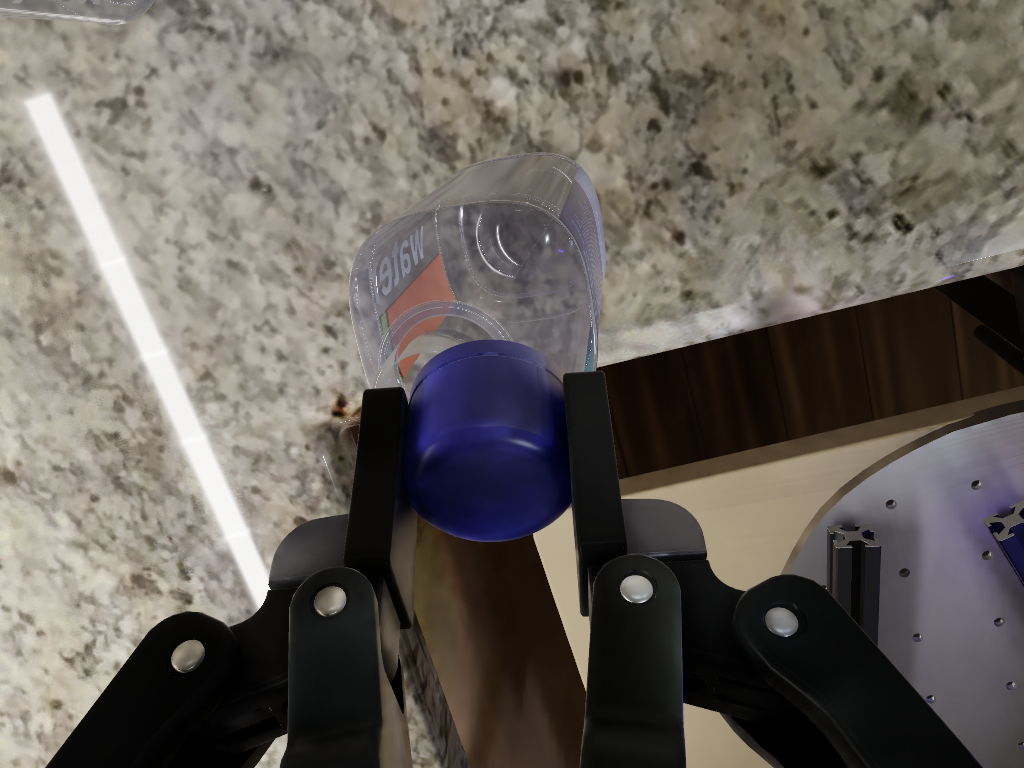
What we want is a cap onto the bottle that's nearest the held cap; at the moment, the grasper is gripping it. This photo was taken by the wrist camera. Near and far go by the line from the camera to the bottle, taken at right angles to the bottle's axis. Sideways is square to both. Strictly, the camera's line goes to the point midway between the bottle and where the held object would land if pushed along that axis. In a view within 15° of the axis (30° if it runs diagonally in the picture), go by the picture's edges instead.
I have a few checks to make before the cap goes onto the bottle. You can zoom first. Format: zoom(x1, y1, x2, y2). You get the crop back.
zoom(320, 230, 730, 640)
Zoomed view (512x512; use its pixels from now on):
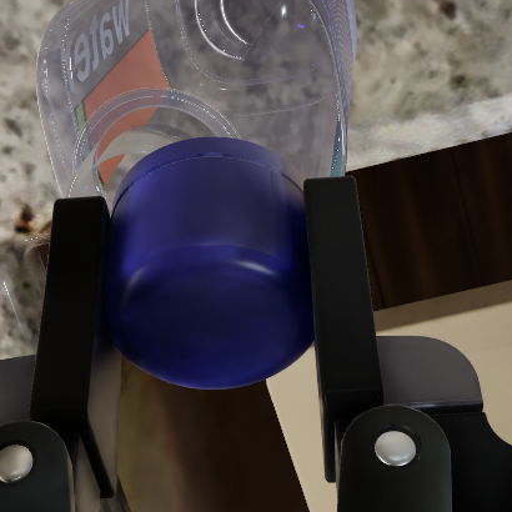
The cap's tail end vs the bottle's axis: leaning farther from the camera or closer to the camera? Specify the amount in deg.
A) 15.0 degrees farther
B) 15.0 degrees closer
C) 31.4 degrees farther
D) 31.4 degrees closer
A
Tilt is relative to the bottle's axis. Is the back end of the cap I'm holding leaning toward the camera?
No.
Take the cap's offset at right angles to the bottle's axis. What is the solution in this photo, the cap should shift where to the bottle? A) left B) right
A
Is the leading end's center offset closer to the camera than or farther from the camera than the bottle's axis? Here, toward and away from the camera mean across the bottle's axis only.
closer
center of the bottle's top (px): [138, 215]
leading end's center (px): [213, 214]
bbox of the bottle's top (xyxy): [64, 143, 213, 283]
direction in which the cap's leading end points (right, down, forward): [-0.02, -0.66, 0.75]
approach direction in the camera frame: [0.12, -0.36, 0.92]
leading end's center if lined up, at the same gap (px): [123, 242]
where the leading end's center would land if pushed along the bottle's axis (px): [223, 188]
